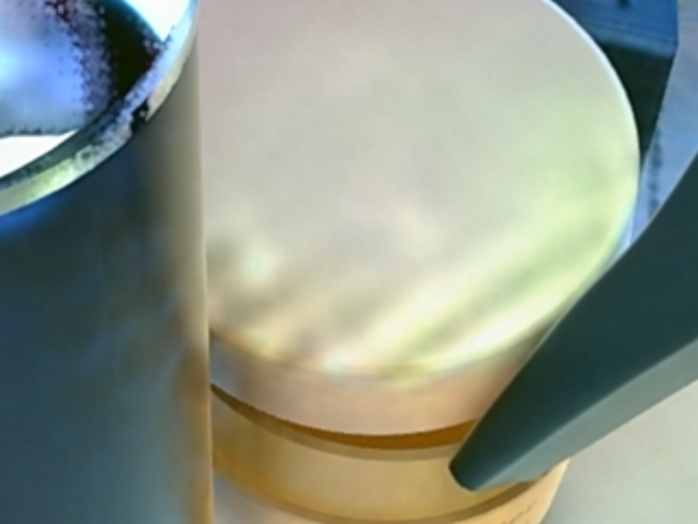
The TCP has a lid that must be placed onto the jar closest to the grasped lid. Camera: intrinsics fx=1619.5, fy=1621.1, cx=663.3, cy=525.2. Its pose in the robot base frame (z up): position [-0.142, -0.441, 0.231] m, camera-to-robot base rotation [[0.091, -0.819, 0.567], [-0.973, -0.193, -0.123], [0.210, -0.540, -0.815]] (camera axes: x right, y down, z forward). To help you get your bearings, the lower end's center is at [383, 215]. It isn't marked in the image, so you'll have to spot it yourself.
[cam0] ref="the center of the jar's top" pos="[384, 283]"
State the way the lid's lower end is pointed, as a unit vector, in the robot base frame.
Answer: [0.17, -0.09, -0.98]

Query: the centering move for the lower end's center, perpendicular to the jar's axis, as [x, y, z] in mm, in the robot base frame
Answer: [-2.5, -1.5, 0.0]

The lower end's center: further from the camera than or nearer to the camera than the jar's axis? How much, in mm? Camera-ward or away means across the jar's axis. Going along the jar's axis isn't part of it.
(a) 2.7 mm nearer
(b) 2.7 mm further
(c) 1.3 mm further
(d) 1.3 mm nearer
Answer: b

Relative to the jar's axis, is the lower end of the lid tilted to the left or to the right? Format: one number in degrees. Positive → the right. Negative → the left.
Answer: +6

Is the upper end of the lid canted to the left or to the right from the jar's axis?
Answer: left

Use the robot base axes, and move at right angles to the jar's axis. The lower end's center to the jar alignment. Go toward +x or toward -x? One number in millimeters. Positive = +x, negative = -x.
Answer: -2.5

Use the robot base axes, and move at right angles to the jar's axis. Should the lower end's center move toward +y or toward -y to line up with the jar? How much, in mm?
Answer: -y, 1.5 mm

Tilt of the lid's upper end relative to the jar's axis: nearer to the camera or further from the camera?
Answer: nearer

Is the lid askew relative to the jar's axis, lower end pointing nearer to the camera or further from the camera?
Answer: further

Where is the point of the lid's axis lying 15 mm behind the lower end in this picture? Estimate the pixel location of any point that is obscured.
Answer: [377, 152]

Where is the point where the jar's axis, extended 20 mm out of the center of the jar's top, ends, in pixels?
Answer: [394, 189]

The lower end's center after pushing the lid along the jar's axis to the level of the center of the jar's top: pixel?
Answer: [377, 269]

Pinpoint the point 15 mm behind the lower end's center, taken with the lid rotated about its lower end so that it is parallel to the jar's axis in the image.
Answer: [390, 140]

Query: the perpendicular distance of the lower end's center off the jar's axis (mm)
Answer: 3.0 mm
